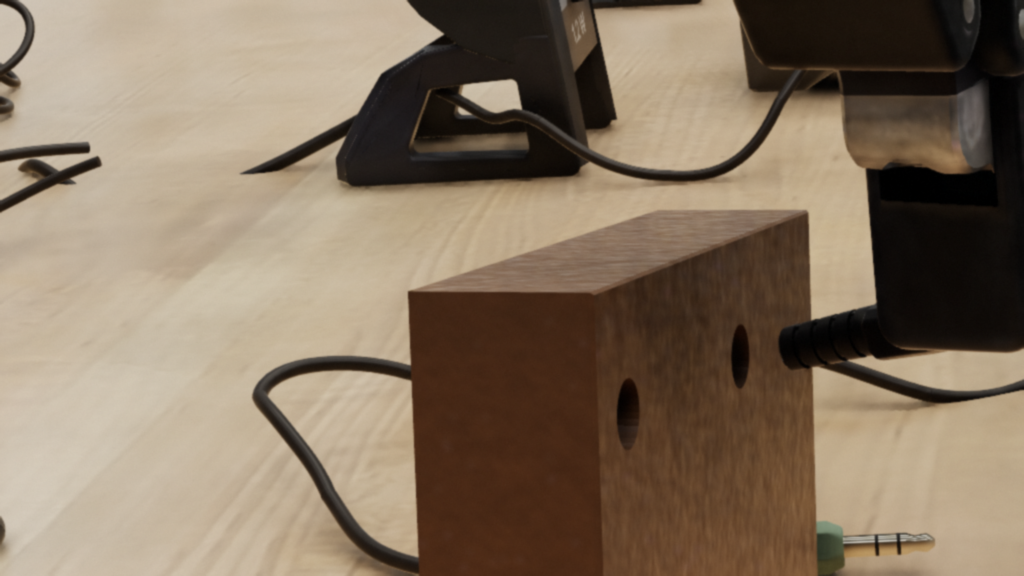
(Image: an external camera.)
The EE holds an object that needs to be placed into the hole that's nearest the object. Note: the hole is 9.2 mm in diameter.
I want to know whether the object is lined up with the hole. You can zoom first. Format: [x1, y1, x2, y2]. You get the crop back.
[710, 210, 960, 460]
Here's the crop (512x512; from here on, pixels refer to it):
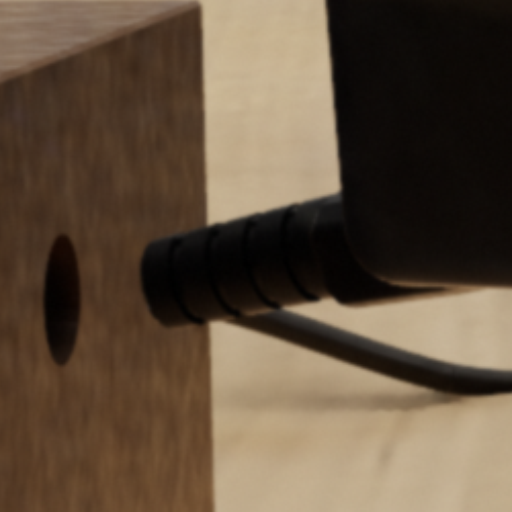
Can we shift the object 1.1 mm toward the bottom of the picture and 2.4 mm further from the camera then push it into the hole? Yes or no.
No. Swing the object's tail end 12° toward the bottom of the picture and 14° further from the camera, pivoting on its leading end. Then make that move, and slide it straight in.
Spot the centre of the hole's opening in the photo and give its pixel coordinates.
(62,300)
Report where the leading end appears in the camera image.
(160,285)
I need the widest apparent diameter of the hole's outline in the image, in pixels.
132
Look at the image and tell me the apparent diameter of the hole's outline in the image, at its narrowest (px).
37
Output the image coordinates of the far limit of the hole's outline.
(80,300)
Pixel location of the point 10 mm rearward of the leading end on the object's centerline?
(286,256)
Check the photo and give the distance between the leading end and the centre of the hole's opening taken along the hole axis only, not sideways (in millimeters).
7.6
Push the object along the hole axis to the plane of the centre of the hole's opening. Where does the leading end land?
(52,284)
